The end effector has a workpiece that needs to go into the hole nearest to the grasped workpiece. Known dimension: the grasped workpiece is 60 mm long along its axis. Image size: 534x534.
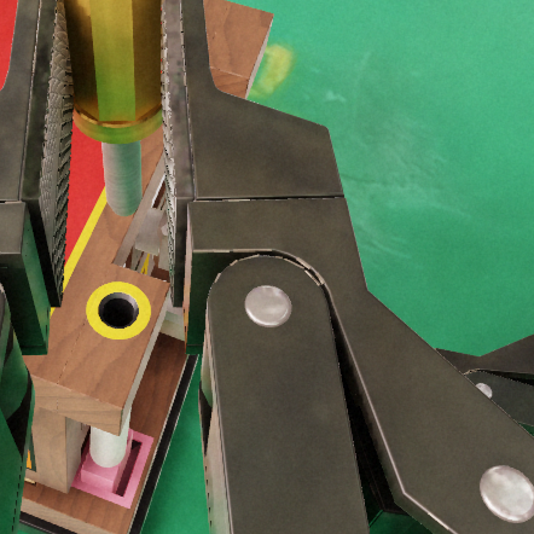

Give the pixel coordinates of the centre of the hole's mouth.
(118, 309)
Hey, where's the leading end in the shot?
(124, 207)
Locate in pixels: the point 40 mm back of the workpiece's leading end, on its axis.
(114, 24)
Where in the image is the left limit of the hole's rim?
(100, 308)
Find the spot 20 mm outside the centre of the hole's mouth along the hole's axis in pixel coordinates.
(123, 255)
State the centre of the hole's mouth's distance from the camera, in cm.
15.8 cm
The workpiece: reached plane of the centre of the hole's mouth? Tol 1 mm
No
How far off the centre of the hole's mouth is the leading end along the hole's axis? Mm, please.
32.6 mm
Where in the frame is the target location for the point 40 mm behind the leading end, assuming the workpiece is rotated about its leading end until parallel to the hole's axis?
(139, 26)
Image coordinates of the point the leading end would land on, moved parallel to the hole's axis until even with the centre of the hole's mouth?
(117, 302)
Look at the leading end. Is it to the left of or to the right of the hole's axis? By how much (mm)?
Left, 0.4 mm
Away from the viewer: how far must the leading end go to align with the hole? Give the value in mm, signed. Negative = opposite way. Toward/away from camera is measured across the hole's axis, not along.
-1.6
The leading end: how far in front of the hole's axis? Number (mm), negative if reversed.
-1.6
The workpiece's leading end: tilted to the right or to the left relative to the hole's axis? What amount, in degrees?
Right, 5°
